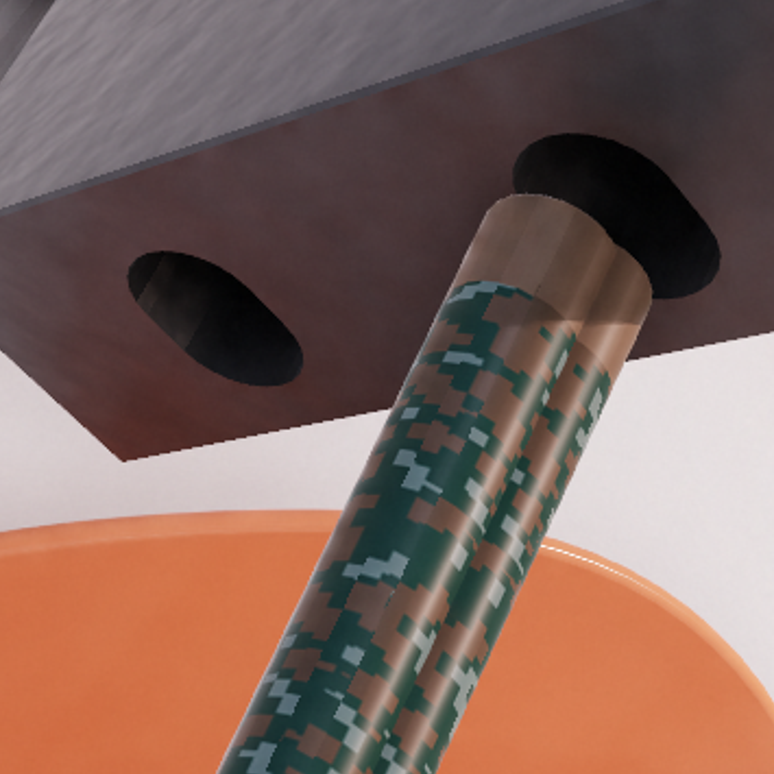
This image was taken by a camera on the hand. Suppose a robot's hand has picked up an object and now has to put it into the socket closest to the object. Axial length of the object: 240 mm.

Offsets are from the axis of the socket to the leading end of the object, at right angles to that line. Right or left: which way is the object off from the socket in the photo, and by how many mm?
Left, 1.8 mm

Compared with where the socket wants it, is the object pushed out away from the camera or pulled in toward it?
Pulled in
